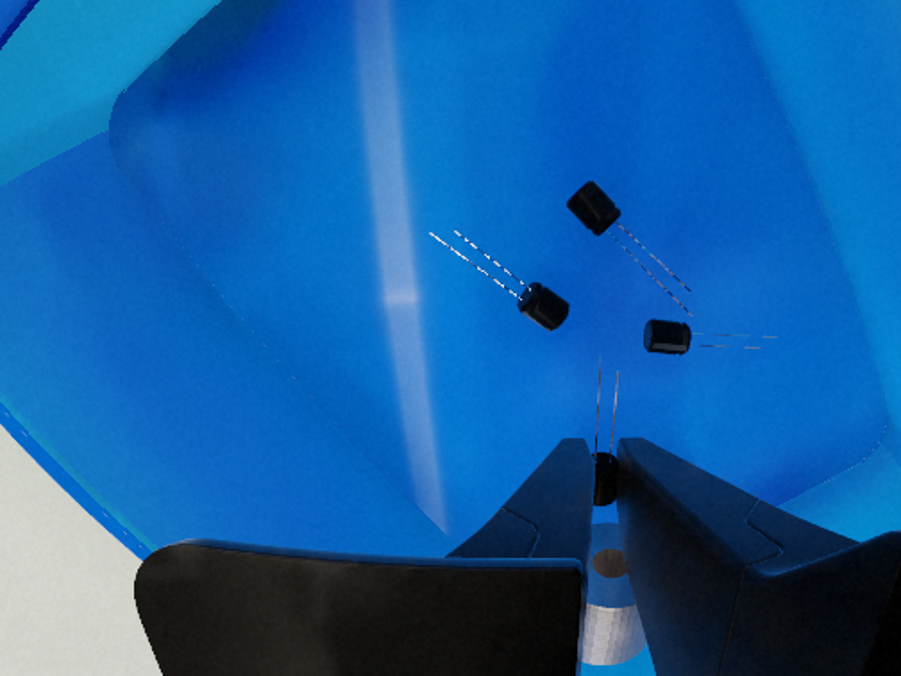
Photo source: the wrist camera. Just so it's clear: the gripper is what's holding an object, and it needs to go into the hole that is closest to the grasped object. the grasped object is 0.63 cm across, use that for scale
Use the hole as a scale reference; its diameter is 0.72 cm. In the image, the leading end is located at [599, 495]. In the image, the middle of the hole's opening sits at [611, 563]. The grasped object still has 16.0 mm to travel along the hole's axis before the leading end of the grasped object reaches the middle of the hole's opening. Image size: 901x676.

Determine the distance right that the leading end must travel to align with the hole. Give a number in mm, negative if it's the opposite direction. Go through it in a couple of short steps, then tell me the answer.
Leading end at [599, 495], hole at [611, 563]
Gap along the axis ≈ 16.0 mm
Pushed straight in, it lands at [592, 553]
Its miss has a component of 20.0 px left
Scale that way ≈ 5.3 px/mm
Offset = 20.0 / 5.3 = 3.8 mm
So: 3.8
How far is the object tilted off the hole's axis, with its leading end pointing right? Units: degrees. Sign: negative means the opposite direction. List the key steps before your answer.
Leading end at [599, 495]
20 mm back along its center line: [608, 404]
If it were straight, that would be at [608, 404]
The difference has a component of 0.1 px right
At about 6.45 px/mm, that's 0.1 / 6.45 = 0.0 mm
Its tail end leans asin(0.0 / 20) = 0° that way
So: 0
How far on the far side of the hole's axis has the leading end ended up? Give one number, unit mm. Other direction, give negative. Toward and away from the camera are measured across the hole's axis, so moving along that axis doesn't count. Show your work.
Leading end at [599, 495], hole at [611, 563]
Gap along the axis ≈ 16.0 mm
Pushed straight in, it lands at [592, 553]
Its miss has a component of 7.2 px away from the camera
Scale that way ≈ 4.01 px/mm
Offset = 7.2 / 4.01 = 1.8 mm
So: 1.8
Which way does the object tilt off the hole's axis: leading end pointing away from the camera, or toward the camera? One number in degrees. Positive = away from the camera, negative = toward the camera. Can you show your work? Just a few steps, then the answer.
If it were straight, the object would be seen about 45° from end-on
It's seen about 45° from end-on
Its tail end leans 45 - 45 = 0°
So: 0
